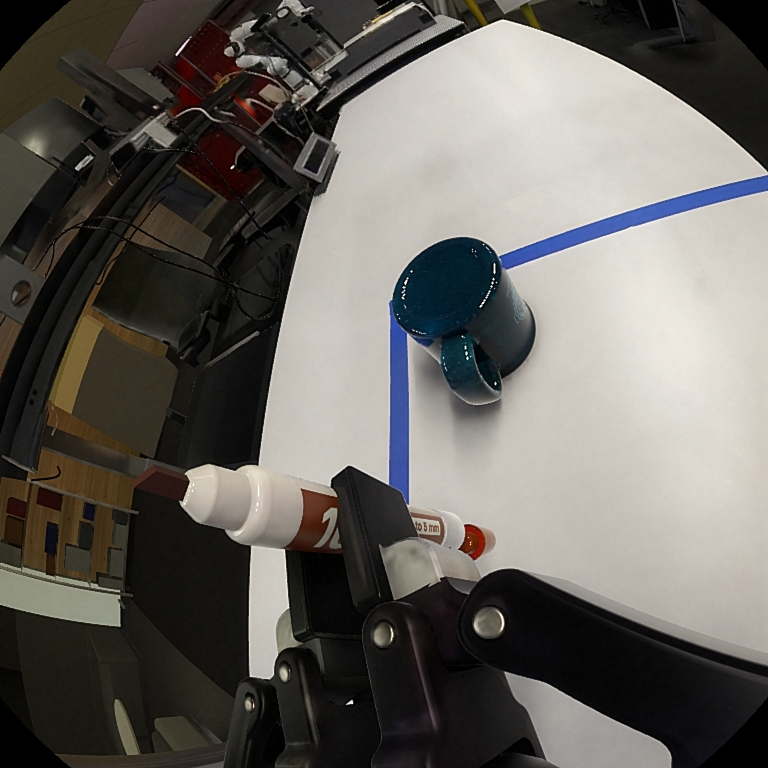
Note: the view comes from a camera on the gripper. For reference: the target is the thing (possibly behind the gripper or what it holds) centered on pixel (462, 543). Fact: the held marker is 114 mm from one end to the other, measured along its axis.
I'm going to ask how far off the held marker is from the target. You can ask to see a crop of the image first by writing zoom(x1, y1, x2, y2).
zoom(380, 490, 490, 600)
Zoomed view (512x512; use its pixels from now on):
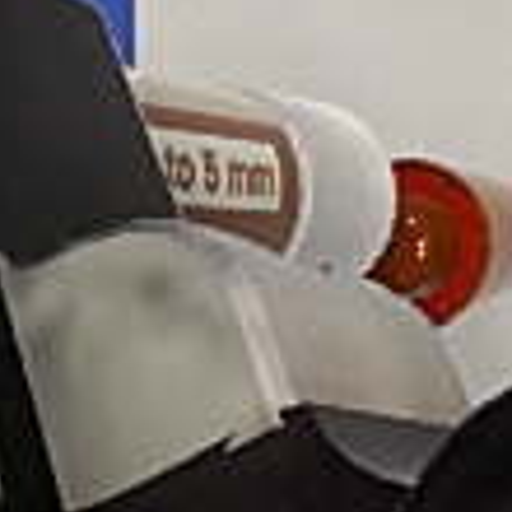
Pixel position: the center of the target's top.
[383, 249]
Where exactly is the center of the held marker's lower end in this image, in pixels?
[302, 202]
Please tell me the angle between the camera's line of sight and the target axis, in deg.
24
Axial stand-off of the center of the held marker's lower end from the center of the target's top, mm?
23.2 mm
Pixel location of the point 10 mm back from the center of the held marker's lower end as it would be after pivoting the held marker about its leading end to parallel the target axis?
[248, 202]
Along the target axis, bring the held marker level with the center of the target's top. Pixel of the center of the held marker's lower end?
[406, 199]
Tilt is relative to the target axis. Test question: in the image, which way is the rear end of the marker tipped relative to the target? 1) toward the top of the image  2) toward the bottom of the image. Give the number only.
1
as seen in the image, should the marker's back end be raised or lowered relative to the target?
it should be lowered.
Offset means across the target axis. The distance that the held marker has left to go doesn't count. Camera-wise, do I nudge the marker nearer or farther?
farther
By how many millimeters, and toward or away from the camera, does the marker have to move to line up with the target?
2.7 mm away from the camera.
